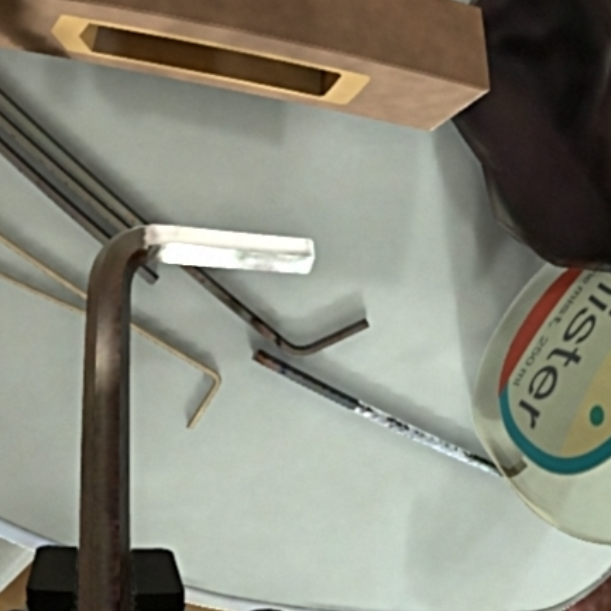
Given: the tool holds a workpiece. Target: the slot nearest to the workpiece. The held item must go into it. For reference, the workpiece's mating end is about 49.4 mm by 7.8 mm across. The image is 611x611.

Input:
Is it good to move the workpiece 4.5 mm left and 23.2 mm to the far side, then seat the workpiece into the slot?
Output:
Not yet. That move goes the wrong way. Tilt the workpiece's tail end 10.4° left and 18.8° to the far side, pivoting on its leading end. Roll it 2.3° counterclockwise, as seen from its tail end. Shift the workpiece 4.5 mm left and 23.2 mm to the near side. Then slide it straight in.

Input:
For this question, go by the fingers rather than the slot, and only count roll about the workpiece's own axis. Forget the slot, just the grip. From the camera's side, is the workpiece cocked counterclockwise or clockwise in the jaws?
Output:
clockwise

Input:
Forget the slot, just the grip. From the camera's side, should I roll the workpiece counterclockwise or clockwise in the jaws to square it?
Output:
counterclockwise

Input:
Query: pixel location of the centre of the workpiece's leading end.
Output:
[204, 227]

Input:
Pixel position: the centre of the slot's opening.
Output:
[208, 60]

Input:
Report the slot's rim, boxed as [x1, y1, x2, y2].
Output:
[78, 25, 341, 96]

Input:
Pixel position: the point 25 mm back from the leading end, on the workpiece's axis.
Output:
[210, 333]

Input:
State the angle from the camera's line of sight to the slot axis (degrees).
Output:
61.8°

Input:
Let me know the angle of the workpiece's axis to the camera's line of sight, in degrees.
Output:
61.1°

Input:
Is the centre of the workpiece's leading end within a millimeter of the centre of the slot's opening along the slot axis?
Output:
No

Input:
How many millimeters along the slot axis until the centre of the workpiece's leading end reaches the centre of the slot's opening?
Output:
29.5 mm

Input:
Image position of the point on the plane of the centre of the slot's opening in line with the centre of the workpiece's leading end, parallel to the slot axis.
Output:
[221, 108]
